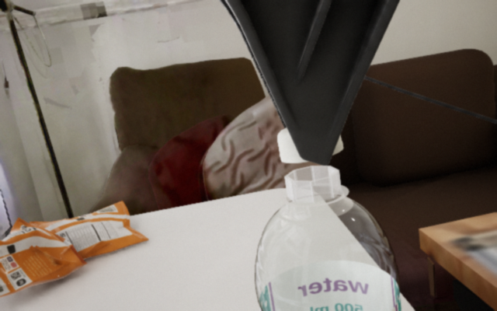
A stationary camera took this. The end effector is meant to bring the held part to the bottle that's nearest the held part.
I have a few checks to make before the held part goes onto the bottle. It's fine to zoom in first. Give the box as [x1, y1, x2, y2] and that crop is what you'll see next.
[260, 110, 370, 220]
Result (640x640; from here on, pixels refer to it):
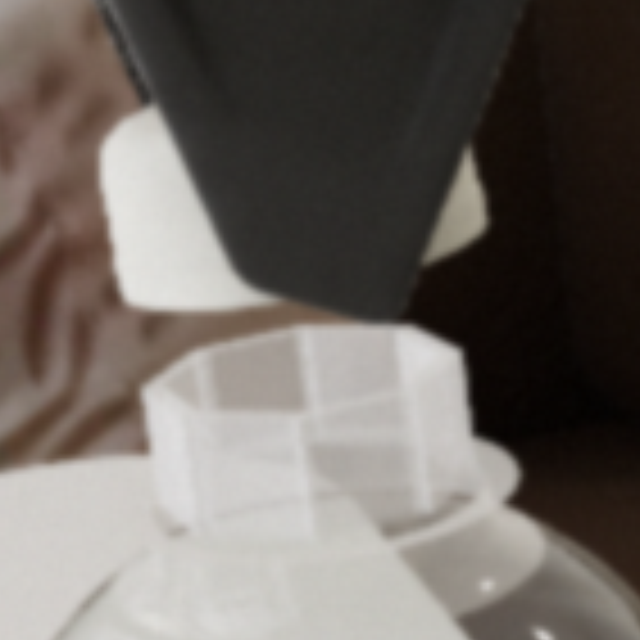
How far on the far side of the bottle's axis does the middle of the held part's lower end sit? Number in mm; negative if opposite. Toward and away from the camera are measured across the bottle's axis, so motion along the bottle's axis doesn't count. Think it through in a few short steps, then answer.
Leading end at [302, 255], bottle at [299, 370]
Gap along the axis ≈ 5.2 mm
Pushed straight on, it lands at [311, 318]
Its miss has a component of 49.2 px away from the camera
Scale that way ≈ 3.73 px/mm
Offset = 49.2 / 3.73 = 13.2 mm
Answer: 13.2
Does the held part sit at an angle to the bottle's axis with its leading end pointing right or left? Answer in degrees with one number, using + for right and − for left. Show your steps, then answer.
Leading end at [302, 255]
10 mm back along its center line: [276, 131]
If it were straight, that would be at [286, 130]
The difference has a component of 9.3 px left
At about 13.18 px/mm, that's 9.3 / 13.18 = 0.7 mm
Its rear end leans asin(0.7 / 10) = 4° that way, so its leading end points right
Answer: 4
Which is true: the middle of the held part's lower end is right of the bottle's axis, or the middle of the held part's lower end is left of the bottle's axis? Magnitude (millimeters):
1.4 mm right
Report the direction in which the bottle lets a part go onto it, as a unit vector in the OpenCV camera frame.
[0.16, 0.96, 0.24]
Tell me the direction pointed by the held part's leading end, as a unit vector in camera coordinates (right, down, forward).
[0.22, 0.96, 0.19]
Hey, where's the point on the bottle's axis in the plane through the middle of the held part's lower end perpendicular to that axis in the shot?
[290, 303]
